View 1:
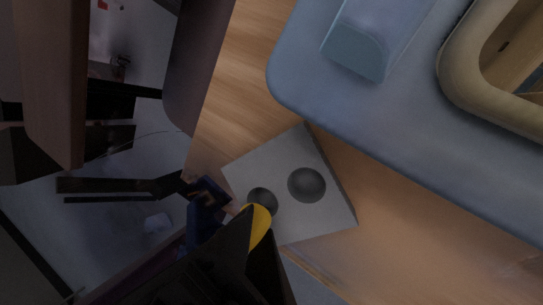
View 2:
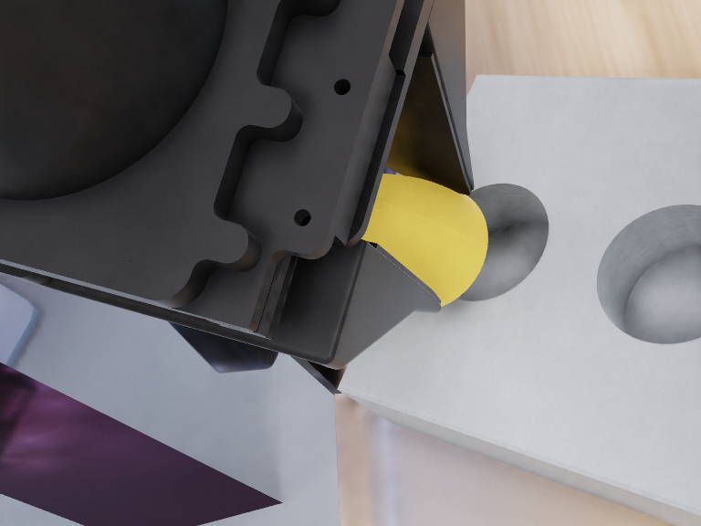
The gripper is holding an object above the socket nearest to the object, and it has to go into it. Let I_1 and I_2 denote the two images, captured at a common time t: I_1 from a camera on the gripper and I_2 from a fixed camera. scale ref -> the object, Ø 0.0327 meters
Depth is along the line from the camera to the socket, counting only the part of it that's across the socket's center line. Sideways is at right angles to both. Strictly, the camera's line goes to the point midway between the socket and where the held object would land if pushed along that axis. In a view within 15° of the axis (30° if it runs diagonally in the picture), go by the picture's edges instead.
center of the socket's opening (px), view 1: [262, 203]
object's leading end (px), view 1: [255, 216]
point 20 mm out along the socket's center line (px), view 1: [253, 214]
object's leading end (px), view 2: [431, 249]
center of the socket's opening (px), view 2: [485, 240]
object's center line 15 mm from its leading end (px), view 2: [401, 230]
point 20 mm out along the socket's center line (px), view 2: [449, 202]
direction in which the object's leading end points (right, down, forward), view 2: [0.56, 0.28, 0.78]
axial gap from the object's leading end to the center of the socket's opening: 7 mm
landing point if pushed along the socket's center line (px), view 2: [444, 261]
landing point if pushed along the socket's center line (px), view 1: [258, 212]
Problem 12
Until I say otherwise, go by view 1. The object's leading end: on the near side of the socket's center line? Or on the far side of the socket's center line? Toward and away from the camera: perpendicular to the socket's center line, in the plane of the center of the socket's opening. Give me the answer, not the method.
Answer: far side
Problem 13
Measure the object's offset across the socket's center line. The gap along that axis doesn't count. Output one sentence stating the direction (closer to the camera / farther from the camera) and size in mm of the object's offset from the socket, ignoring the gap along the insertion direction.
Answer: The object is 12 mm farther from the camera.
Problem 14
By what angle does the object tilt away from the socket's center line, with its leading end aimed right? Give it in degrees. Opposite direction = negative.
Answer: -9.9
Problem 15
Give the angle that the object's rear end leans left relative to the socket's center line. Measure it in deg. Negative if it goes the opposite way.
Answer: -9.9
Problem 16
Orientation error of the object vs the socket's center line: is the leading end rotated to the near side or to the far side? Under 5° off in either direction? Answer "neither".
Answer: neither
